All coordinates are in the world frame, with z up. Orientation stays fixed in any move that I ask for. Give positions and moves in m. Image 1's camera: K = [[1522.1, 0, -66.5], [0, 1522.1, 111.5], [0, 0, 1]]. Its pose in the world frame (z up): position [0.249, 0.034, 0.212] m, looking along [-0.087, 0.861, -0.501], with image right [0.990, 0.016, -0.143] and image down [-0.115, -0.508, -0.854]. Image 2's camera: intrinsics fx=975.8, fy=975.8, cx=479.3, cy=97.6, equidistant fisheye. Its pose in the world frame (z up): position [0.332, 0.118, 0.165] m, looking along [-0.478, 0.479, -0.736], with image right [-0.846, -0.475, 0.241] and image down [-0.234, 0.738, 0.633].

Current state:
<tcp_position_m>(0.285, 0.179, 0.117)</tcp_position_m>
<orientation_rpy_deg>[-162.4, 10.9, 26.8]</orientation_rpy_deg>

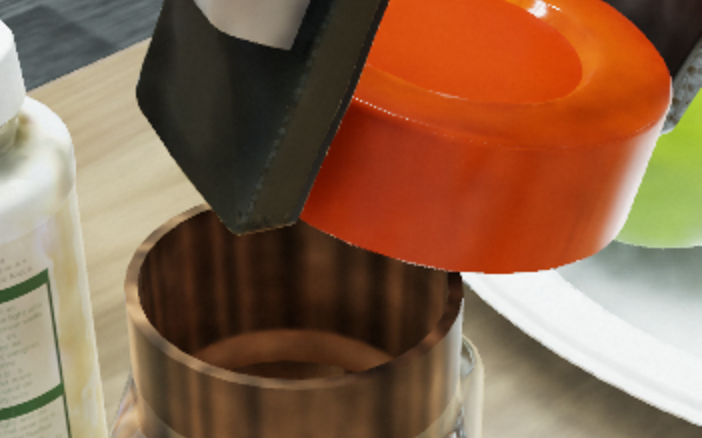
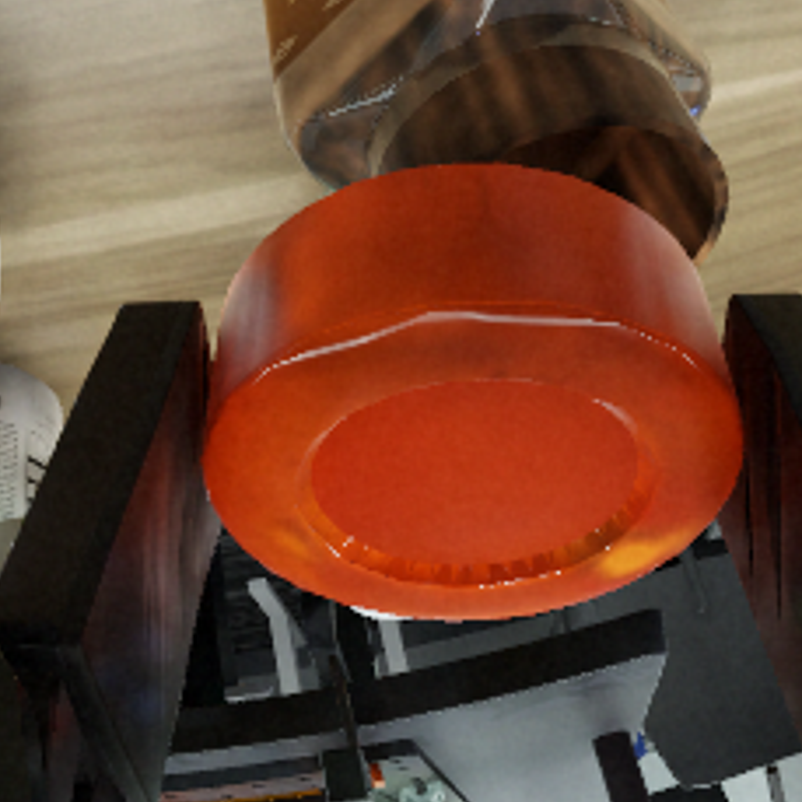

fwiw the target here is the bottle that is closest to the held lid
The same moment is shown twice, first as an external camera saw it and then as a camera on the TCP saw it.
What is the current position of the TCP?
(0.285, 0.179, 0.117)
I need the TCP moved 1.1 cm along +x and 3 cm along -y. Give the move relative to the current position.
(0.011, -0.030, 0.000)
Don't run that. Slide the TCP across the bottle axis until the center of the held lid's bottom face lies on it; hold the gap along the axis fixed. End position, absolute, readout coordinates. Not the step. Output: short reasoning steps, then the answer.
Now at (0.285, 0.179, 0.117)
Move by (-0.015, -0.003, 0.000)
x: 0.285 - 0.015 = 0.270
y: 0.179 - 0.003 = 0.176
z: 0.117 + 0.000 = 0.117
So: (0.270, 0.176, 0.117)
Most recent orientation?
[-162.4, 10.9, 26.8]
